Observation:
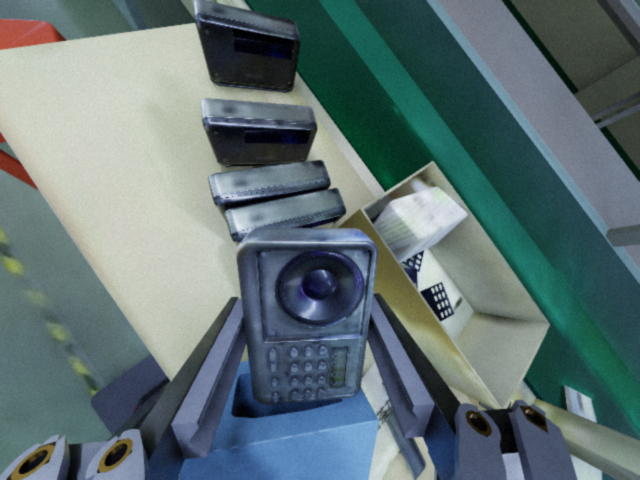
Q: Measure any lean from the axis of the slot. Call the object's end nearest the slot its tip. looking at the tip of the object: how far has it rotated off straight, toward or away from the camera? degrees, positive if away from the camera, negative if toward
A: +12°
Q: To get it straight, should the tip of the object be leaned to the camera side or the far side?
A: Lean it 12° to the camera side.
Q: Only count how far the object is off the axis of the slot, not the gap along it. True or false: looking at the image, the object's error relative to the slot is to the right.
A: True
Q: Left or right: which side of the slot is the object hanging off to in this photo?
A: right
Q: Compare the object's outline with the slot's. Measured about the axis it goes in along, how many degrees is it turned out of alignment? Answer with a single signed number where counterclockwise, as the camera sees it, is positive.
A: -9 degrees
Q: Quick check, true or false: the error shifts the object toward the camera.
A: False
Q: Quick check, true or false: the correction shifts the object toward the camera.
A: True
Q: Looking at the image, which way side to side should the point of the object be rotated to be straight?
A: Left
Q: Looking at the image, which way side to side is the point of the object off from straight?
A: Right
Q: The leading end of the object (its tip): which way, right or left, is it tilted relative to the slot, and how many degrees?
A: Right, 6°
